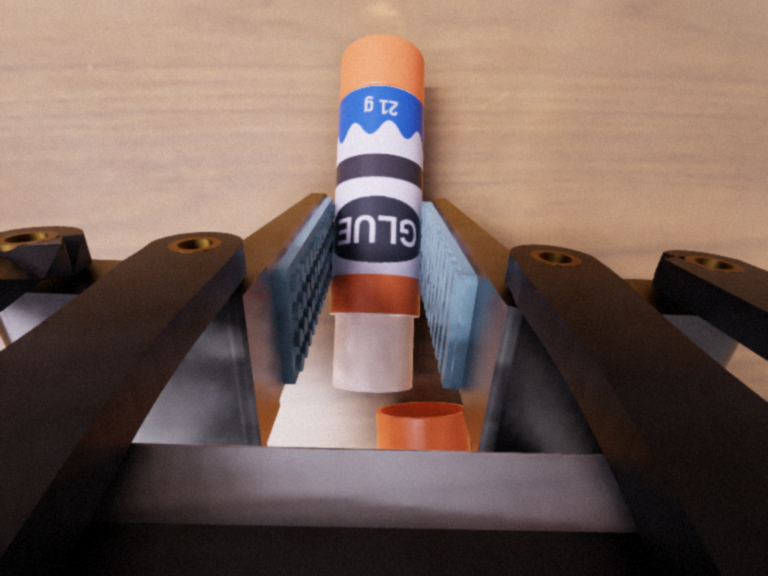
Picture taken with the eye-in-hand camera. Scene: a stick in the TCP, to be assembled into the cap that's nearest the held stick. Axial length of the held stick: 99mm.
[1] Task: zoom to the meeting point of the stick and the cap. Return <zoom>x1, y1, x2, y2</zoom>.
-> <zoom>180, 80, 620, 520</zoom>
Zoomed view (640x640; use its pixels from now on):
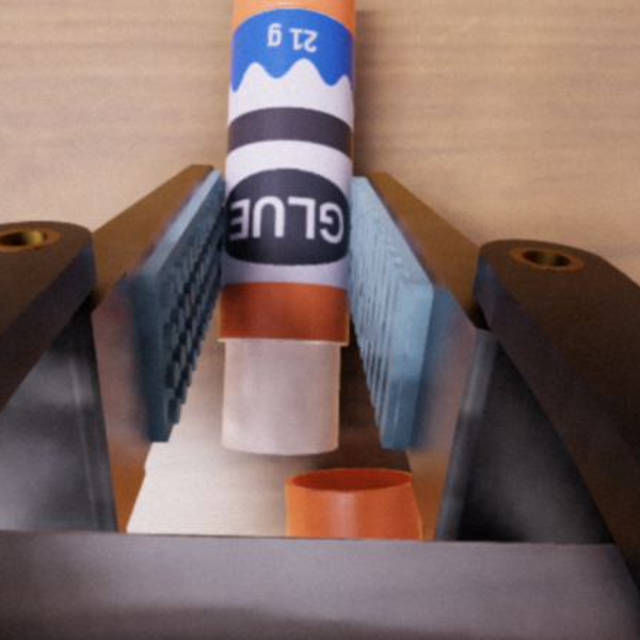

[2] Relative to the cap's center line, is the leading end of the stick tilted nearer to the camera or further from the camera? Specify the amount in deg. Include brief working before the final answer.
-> If it were straight, the stick would be seen about 84° from end-on
It's seen about 81° from end-on
Its rear end leans 84 - 81 = 3° nearer to the camera, so its leading end points further from the camera
Answer: 3 degrees further

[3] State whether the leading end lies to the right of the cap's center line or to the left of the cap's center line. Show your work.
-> Leading end at (279, 444), cap at (351, 478)
Gap along the axis ≈ 7.2 mm
Pushed straight in, it lands at (281, 482)
Its miss has a component of 70.3 px to the left
Scale that way ≈ 5.1 px/mm
Offset = 70.3 / 5.1 = 13.8 mm
Answer: Left

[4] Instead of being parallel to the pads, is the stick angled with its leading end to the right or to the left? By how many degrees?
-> 0 degrees

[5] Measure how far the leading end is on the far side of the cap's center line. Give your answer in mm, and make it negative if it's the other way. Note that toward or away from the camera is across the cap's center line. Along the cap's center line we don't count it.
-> -1.0
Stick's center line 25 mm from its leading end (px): (284, 318)
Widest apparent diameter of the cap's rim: 119 px
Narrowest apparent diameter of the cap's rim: 22 px
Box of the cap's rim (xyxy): [293, 468, 412, 490]
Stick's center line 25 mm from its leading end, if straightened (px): (275, 318)
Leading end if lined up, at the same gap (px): (349, 441)
